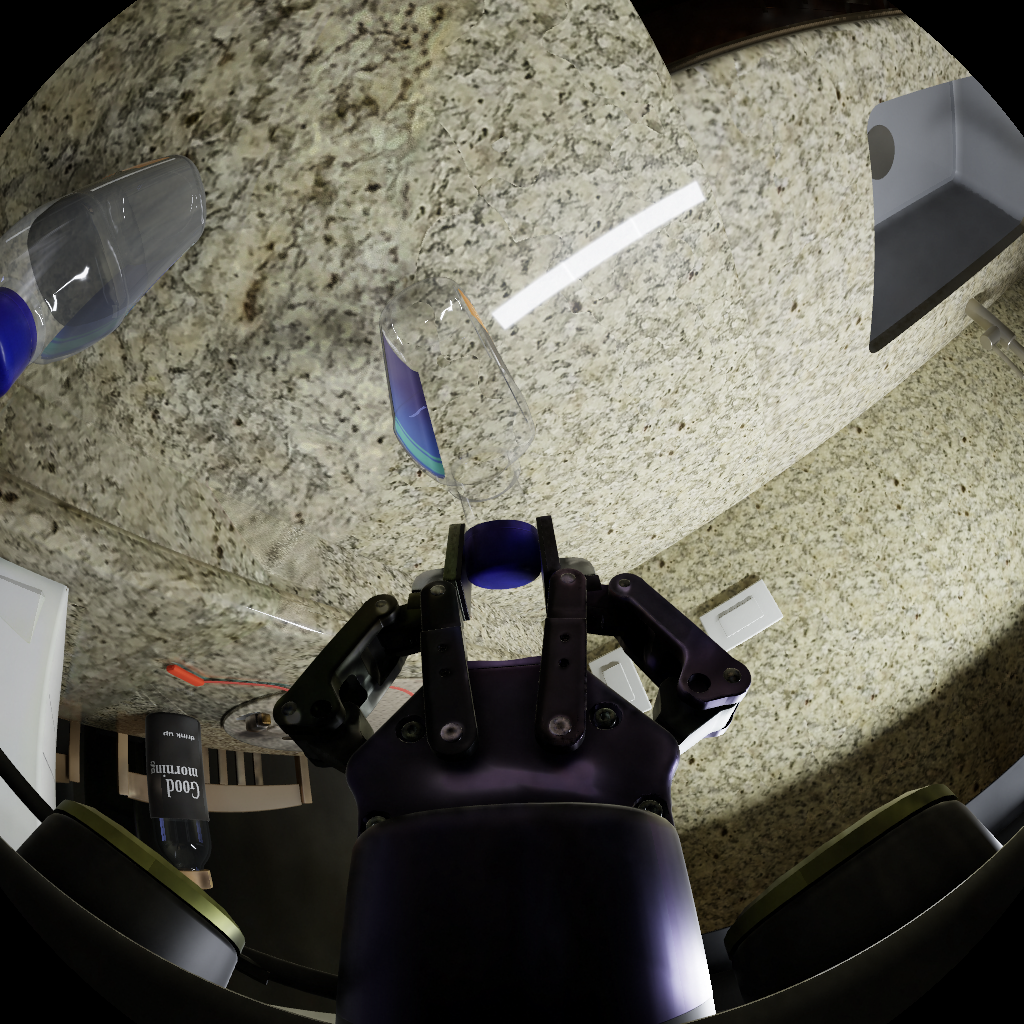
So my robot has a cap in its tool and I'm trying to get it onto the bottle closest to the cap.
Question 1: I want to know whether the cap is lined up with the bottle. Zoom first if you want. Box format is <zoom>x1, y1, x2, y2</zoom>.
<zoom>400, 430, 580, 610</zoom>
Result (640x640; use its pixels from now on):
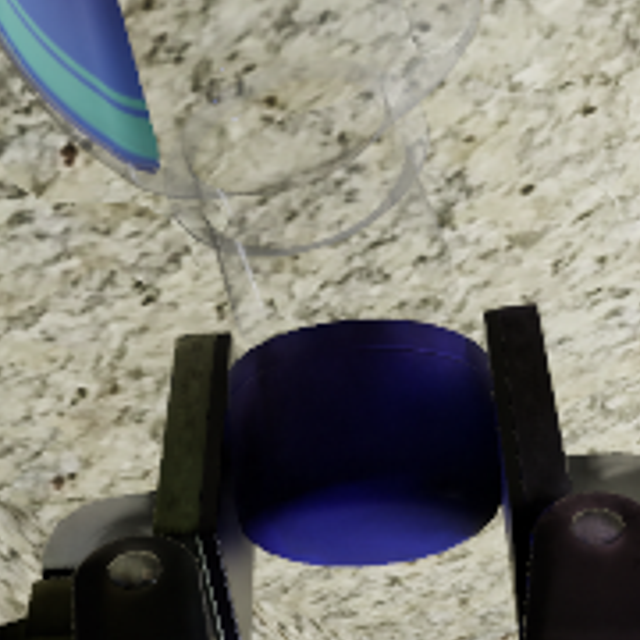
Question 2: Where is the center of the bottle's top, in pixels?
(303, 176)
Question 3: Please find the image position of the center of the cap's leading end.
(357, 376)
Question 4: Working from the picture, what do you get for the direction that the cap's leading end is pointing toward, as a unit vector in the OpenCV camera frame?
[-0.08, -0.88, 0.46]
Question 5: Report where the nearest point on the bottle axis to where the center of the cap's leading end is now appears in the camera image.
(358, 330)
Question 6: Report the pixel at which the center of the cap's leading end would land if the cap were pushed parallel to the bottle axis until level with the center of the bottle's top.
(304, 224)
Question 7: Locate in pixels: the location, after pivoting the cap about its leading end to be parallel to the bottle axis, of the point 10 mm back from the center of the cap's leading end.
(382, 446)
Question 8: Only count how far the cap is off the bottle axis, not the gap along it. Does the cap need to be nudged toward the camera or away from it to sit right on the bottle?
Toward it
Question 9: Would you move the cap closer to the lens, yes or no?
Yes
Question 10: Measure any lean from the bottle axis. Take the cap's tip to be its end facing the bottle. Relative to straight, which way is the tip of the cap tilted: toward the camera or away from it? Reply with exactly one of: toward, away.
toward
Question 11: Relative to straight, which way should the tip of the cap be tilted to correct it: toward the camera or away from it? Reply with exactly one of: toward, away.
away
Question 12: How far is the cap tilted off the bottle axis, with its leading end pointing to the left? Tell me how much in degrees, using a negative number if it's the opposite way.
-14
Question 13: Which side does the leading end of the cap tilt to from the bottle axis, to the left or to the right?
Right
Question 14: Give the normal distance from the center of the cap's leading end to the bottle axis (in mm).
8.9 mm
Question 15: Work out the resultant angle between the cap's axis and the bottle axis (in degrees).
16°
